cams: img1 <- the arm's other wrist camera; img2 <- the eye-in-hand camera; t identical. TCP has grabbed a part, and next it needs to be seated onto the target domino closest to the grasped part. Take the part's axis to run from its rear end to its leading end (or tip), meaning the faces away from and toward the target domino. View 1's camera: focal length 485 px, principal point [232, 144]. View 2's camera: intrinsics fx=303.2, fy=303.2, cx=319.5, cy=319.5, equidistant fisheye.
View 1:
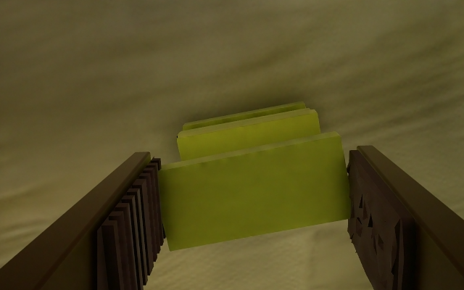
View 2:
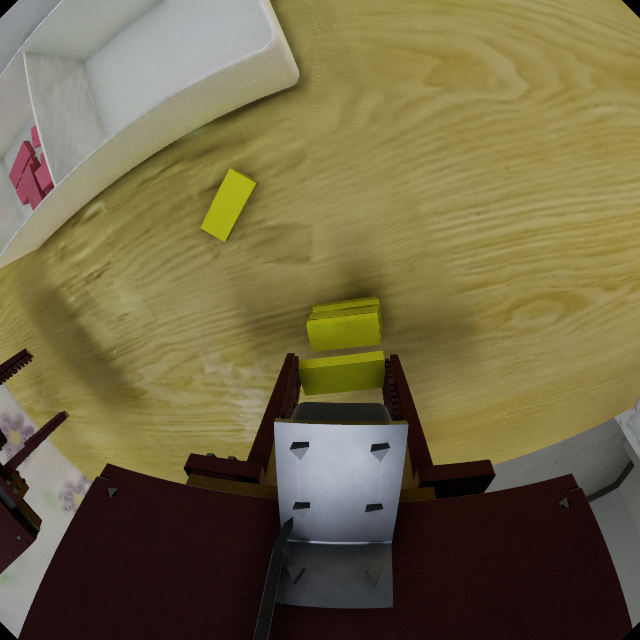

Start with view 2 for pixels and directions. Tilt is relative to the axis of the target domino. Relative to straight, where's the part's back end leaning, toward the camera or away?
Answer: It's leaning away from the camera.
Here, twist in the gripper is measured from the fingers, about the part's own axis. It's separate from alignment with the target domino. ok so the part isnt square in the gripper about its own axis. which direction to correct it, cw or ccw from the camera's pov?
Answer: cw
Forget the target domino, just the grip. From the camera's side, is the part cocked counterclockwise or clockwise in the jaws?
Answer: counterclockwise
